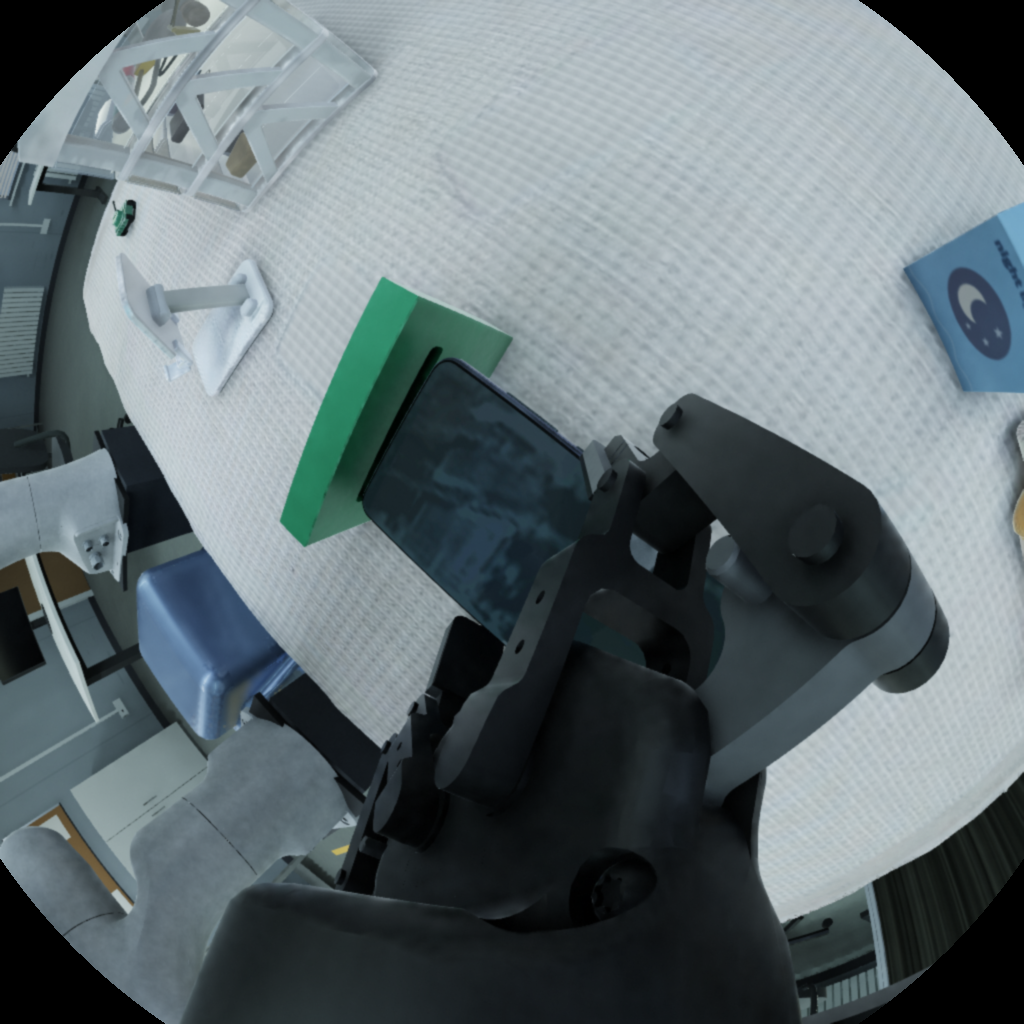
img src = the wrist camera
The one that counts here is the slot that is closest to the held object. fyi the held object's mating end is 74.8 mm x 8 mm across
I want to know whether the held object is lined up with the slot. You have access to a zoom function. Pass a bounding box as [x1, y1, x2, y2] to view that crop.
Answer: [290, 240, 620, 570]
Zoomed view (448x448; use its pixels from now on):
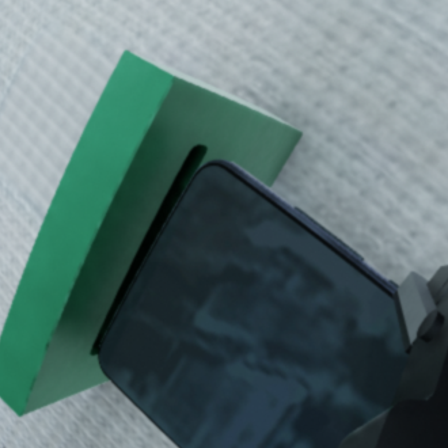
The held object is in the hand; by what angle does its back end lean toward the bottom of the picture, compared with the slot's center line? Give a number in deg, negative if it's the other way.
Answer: 3
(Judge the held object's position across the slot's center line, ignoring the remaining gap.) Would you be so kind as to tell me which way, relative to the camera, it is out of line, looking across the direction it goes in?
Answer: Toward the camera
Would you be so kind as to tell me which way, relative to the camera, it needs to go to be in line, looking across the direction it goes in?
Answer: Away from the camera
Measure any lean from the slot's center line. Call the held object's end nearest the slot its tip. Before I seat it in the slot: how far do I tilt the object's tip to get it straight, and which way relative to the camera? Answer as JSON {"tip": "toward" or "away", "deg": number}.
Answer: {"tip": "toward", "deg": 2}
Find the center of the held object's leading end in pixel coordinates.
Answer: (147, 260)
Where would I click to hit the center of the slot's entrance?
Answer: (143, 256)
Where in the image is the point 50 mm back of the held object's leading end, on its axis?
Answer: (275, 373)
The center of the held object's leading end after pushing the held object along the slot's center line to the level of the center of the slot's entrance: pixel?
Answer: (133, 250)
